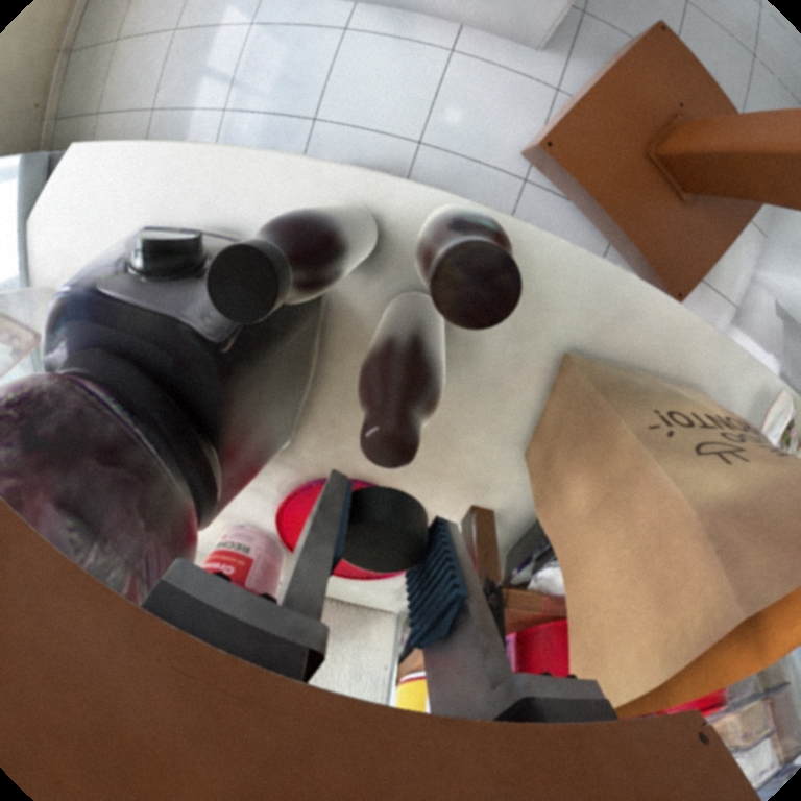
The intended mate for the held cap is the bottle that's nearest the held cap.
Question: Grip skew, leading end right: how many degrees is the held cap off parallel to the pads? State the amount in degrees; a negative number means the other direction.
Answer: -2
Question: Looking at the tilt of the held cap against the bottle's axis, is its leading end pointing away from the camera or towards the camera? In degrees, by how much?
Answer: 2 degrees towards
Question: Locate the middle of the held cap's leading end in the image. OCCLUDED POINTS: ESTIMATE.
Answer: (383, 515)
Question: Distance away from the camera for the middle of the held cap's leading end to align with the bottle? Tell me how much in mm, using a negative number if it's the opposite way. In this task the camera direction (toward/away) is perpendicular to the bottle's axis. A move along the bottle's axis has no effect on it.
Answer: +0.8
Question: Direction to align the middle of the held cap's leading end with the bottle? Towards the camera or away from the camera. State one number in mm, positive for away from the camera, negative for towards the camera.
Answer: +0.8
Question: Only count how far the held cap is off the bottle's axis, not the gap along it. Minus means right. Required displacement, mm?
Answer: 3.0 mm
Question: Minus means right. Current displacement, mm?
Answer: -3.0 mm
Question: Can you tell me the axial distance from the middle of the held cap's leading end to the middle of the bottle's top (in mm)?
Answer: 36.8
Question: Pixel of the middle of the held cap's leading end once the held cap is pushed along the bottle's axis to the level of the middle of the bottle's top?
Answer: (394, 451)
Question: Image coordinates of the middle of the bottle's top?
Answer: (387, 451)
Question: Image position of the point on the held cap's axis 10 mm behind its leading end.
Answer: (379, 538)
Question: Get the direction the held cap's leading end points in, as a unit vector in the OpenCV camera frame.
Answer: [0.10, -0.54, 0.84]
